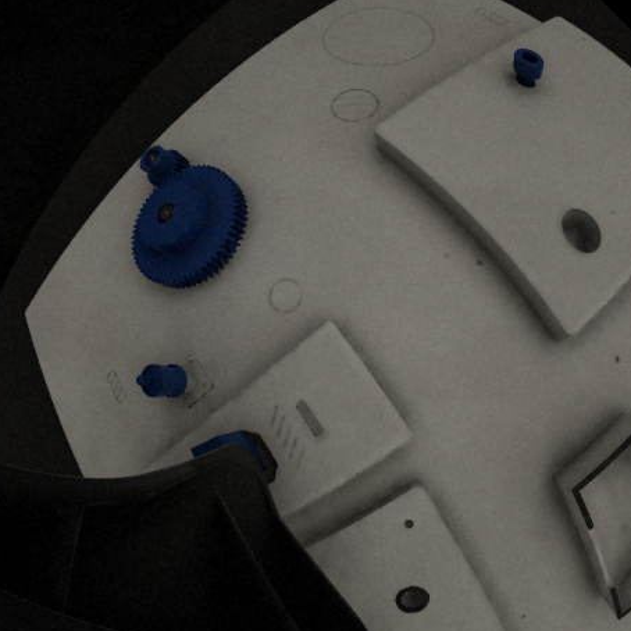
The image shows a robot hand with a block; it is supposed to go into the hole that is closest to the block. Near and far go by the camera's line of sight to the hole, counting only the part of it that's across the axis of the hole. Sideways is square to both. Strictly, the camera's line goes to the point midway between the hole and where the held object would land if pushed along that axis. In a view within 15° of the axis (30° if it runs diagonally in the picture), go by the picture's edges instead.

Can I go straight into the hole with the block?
Yes. It's lined up and straight, so push it straight in.
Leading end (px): (251, 458)
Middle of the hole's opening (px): (253, 458)
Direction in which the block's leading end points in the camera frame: [0.42, 0.01, 0.91]
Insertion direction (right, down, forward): [0.44, 0.01, 0.90]
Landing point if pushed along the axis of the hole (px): (253, 457)
